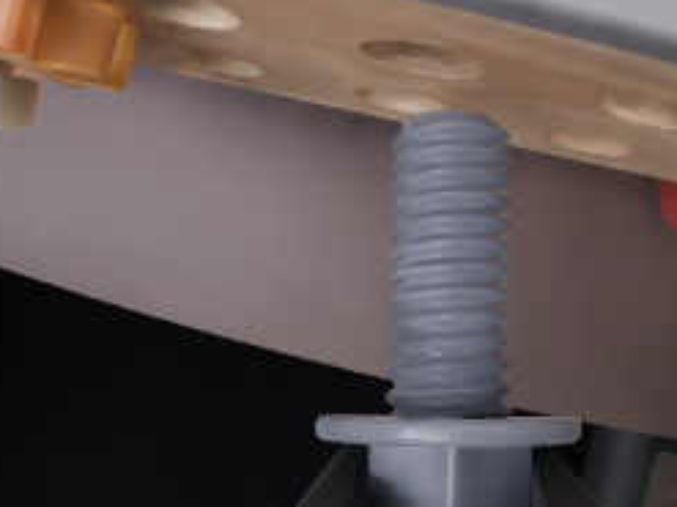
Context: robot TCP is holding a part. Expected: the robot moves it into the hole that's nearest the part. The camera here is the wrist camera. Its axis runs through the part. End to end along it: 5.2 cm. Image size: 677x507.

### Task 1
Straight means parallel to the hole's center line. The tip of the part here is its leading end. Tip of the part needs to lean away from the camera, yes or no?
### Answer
No
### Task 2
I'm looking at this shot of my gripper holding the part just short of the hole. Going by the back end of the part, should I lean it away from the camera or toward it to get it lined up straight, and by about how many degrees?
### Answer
Away from the camera, 10°
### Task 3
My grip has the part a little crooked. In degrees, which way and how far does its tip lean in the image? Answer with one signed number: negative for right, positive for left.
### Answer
10°
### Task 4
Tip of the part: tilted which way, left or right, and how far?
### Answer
10° to the left
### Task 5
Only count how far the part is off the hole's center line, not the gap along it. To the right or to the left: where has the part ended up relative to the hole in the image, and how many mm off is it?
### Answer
To the right, 6 mm
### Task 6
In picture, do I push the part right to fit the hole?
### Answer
No
